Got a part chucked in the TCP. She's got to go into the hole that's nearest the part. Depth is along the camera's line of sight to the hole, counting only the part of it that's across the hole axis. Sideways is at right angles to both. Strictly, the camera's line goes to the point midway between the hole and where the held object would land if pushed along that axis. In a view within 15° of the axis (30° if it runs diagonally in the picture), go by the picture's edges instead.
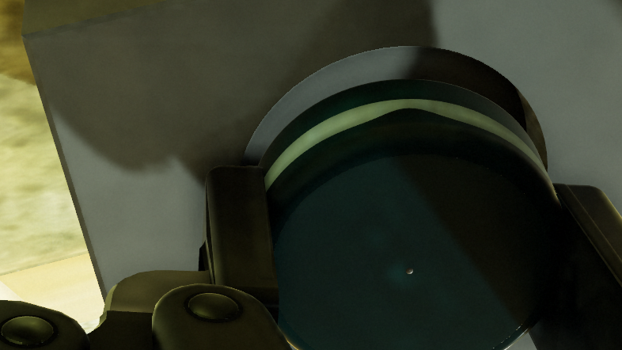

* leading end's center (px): (395, 206)
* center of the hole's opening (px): (391, 190)
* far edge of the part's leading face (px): (442, 311)
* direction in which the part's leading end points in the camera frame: [0.05, -0.51, 0.86]
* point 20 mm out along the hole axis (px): (427, 269)
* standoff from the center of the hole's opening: 5.1 mm
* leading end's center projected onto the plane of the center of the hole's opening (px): (386, 187)
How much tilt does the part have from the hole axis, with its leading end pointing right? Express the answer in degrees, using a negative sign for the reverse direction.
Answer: 7
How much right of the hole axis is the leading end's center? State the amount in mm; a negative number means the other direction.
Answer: -0.4
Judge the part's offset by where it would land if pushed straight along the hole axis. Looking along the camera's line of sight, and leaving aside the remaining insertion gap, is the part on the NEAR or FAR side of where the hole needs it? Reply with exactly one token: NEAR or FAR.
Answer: NEAR
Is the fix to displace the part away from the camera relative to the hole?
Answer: Yes
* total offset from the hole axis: 0.8 mm
